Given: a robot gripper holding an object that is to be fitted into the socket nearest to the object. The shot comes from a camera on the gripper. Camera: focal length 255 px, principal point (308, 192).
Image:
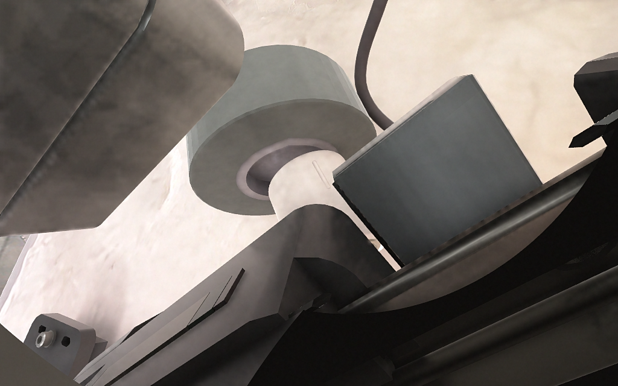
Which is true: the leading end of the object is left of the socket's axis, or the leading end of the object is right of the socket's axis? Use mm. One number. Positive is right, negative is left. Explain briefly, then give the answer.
Leading end at (307, 180), socket at (289, 174)
Gap along the axis ≈ 5.6 mm
Pushed straight in, it lands at (304, 171)
Its miss has a component of 15.0 px right
Scale that way ≈ 1.98 px/mm
Offset = 15.0 / 1.98 = 7.6 mm
Answer: 7.6

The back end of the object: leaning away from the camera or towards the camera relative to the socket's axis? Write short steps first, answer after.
If it were straight, the object would be seen about 61° from end-on
It's seen about 56° from end-on
Its back end leans 61 - 56 = 5° towards the camera, so its leading end points away from the camera
Answer: Towards

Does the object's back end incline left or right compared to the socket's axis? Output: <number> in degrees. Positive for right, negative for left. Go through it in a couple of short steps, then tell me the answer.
Leading end at (307, 180)
10 mm back along its center line: (315, 196)
If it were straight, that would be at (313, 197)
The difference has a component of 2.8 px right
At about 2.09 px/mm, that's 2.8 / 2.09 = 1.3 mm
Its back end leans asin(1.3 / 10) = 7° that way, so its leading end points left
Answer: 7
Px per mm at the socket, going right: 2.0
